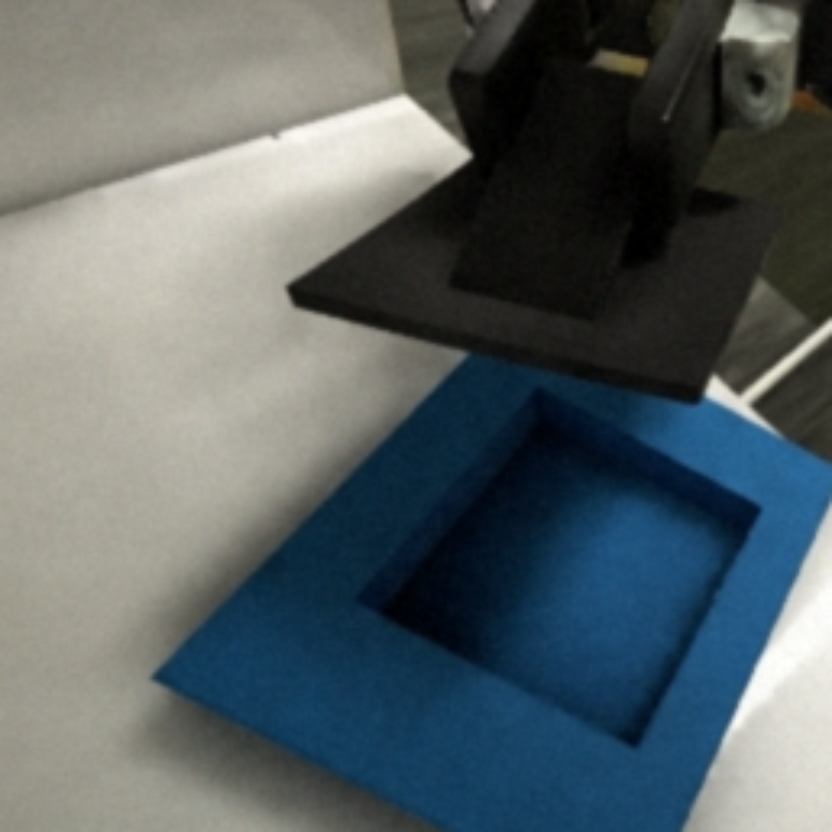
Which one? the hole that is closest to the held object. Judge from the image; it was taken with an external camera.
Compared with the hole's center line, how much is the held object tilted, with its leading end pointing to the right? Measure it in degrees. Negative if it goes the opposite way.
7

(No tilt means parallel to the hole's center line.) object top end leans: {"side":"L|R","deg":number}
{"side":"L","deg":7}

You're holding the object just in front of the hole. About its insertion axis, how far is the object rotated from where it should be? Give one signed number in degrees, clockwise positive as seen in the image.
-9°

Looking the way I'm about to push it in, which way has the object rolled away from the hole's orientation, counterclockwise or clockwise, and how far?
Counterclockwise, 9°.

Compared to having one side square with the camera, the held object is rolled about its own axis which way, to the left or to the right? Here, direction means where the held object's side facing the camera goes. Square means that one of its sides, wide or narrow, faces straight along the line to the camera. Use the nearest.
left

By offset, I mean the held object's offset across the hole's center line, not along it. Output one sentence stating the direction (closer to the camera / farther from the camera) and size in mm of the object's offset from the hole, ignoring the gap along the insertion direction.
The object is 33.5 mm farther from the camera.

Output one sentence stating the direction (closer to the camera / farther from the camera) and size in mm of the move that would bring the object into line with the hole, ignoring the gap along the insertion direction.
Move it 33.5 mm closer to the camera.

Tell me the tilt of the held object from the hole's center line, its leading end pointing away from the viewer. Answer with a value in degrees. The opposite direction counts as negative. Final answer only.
-14

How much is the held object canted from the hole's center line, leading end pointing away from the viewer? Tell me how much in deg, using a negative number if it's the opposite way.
-14
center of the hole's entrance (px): [582, 548]
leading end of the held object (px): [579, 262]
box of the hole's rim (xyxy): [352, 385, 762, 749]
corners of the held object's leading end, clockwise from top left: [293, 313], [499, 160], [784, 225], [697, 413]
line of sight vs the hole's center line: 24 degrees
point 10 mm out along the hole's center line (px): [584, 530]
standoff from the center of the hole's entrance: 55.7 mm
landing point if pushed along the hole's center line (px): [570, 429]
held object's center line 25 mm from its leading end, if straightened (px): [586, 138]
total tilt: 16 degrees
